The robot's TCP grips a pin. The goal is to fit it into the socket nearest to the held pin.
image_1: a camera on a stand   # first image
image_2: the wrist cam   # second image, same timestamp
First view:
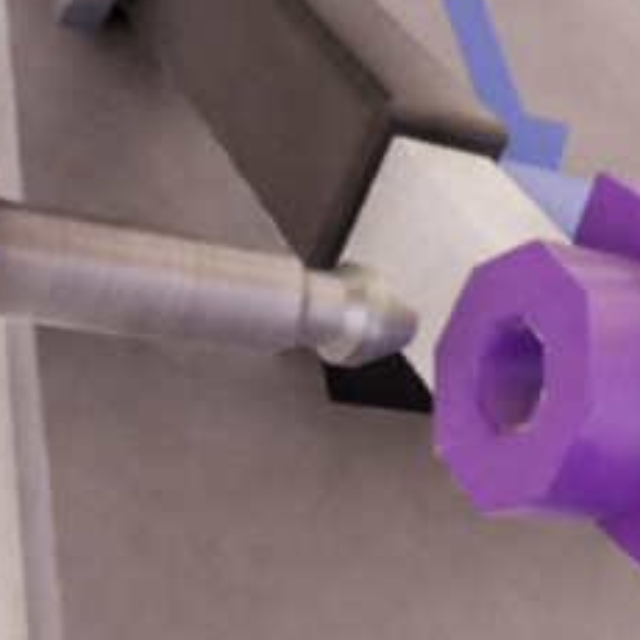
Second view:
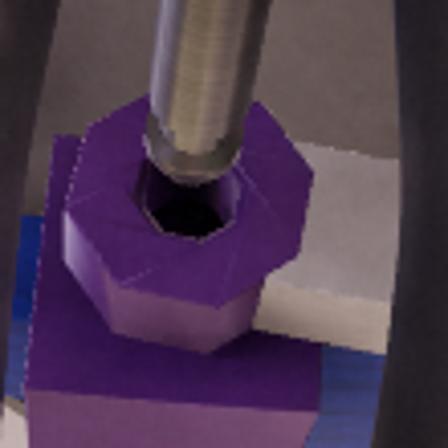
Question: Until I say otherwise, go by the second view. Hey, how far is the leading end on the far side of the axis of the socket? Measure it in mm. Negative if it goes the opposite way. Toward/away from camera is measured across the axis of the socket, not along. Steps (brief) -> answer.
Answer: The second view: leading end at (189, 164), socket at (191, 192)
The first view: leading end at (407, 322), socket at (507, 374)
Let g be the gap along the axis, d the offset away from the second view's camera, and s the offset to the right in the second view
s ≈ -0.5 mm
In the second view it looks 2.3 mm out along the axis: 0.47 g + 0.88 d = 2.3
In the first view it looks 8.4 mm out along the axis: 0.81 g + 0.24 d + 0.54 s = 8.4
Solving: g = 11.8 mm, d = -3.7 mm
Answer: -3.7
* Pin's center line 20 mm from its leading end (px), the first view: (176, 286)
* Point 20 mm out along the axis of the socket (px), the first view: (299, 350)
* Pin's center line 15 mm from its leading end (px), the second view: (203, 74)
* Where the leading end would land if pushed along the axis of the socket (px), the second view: (181, 226)
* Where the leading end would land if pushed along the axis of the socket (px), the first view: (525, 338)
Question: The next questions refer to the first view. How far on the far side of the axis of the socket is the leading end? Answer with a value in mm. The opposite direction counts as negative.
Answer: -1.9
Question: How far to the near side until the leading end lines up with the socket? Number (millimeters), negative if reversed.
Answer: -1.9
